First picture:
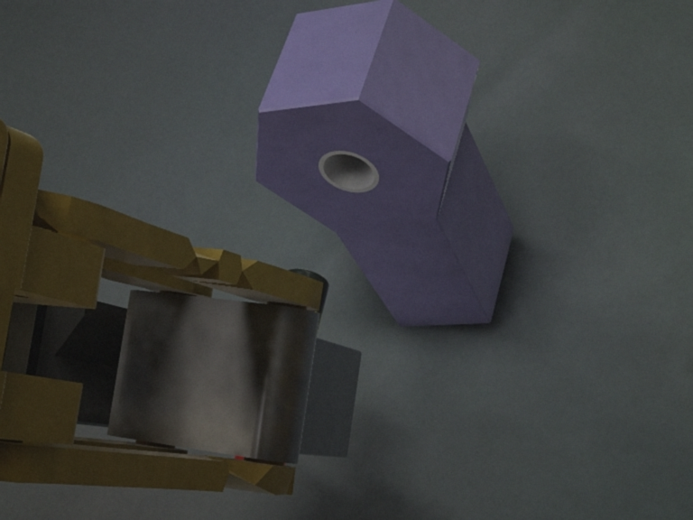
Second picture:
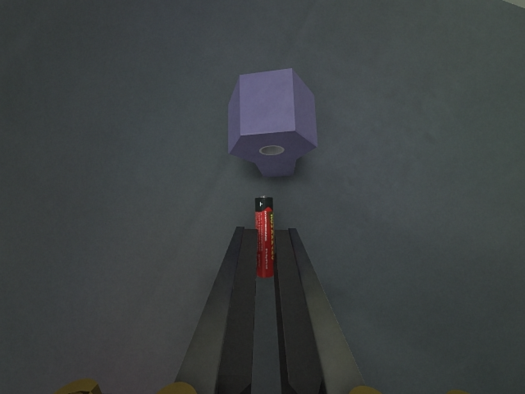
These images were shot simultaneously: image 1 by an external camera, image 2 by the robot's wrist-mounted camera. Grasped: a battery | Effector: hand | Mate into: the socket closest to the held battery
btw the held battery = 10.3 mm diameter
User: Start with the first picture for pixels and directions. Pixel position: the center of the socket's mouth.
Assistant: [348, 172]

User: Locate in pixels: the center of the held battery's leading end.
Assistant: [307, 274]

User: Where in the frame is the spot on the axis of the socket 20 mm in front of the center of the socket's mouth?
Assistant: [324, 243]

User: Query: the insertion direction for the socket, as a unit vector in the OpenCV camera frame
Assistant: [0.26, -0.79, 0.56]

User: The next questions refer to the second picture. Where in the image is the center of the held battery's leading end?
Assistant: [263, 195]

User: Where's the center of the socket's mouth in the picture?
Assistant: [271, 150]

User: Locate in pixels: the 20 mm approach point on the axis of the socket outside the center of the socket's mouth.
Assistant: [272, 186]

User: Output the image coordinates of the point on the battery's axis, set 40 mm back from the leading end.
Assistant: [265, 266]

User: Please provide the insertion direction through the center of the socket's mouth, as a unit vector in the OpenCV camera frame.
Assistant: [-0.03, -0.99, 0.15]

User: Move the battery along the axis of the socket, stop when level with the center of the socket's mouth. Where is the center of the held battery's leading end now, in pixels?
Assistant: [262, 154]

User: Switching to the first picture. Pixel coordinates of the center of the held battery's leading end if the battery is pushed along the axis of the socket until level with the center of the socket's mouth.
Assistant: [336, 190]

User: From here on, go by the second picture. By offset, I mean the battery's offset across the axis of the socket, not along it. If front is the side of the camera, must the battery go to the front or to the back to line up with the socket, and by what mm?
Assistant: To the front, 6.1 mm.

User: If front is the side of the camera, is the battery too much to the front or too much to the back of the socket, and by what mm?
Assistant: Too much to the back, 6.1 mm.

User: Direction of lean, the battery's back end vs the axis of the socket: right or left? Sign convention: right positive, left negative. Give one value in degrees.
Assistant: -0.6

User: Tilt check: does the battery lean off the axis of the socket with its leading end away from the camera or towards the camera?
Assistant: towards

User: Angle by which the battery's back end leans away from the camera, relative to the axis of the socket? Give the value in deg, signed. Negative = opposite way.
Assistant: 9.6
